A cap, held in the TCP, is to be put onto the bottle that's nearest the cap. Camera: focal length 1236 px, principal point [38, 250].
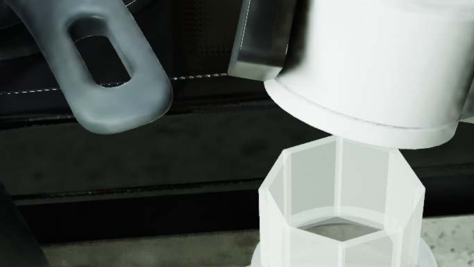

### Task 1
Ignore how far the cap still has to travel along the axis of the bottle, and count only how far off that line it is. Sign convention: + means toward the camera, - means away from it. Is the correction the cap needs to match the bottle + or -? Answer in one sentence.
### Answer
The correction is +.
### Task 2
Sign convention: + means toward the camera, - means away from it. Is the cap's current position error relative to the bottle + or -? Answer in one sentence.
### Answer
The error is -.
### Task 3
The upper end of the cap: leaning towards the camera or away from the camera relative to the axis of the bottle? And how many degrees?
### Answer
Away, 18°
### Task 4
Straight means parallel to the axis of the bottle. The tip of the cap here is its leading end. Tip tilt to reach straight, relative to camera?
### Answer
18° away from the camera.
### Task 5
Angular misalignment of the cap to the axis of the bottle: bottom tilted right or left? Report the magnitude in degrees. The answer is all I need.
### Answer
Left, 14°
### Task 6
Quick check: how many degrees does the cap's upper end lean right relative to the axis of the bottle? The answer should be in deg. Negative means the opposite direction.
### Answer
14
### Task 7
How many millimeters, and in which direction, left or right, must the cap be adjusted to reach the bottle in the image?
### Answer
2.4 mm, left
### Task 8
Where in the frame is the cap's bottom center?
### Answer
[357, 105]
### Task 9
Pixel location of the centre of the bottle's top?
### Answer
[340, 187]
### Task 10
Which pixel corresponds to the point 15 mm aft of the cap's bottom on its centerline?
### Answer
[384, 19]
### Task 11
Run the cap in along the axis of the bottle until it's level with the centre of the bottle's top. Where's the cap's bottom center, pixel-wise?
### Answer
[356, 149]
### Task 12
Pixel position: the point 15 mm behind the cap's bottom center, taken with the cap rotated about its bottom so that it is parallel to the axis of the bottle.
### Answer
[360, 32]
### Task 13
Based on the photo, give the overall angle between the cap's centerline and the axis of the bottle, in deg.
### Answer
23°
